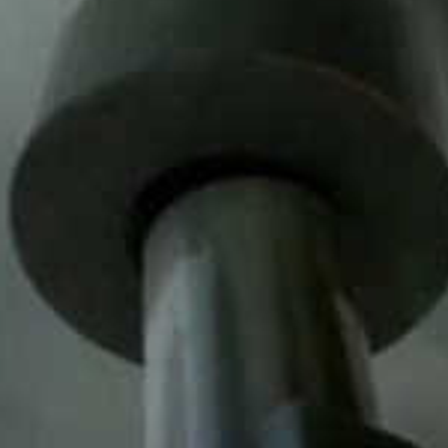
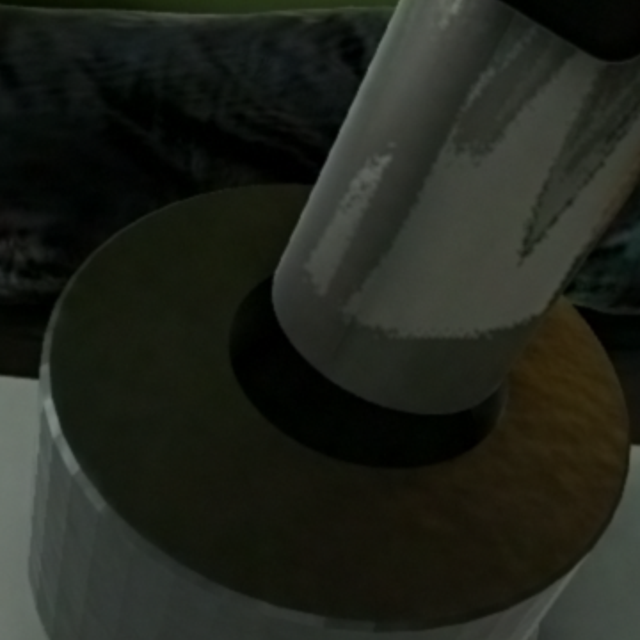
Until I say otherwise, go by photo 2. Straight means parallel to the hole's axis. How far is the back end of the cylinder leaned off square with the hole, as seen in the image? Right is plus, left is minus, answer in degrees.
6°
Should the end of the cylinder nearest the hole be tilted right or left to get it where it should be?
right
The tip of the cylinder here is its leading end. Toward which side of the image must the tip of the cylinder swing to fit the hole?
Right
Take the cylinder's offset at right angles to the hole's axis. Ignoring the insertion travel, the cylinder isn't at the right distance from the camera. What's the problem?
It's too far from the camera.
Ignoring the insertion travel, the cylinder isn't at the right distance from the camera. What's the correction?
Bring it closer to the camera.
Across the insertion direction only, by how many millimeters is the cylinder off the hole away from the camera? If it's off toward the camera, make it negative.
+2 mm
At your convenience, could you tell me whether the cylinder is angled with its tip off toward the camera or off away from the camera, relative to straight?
Toward
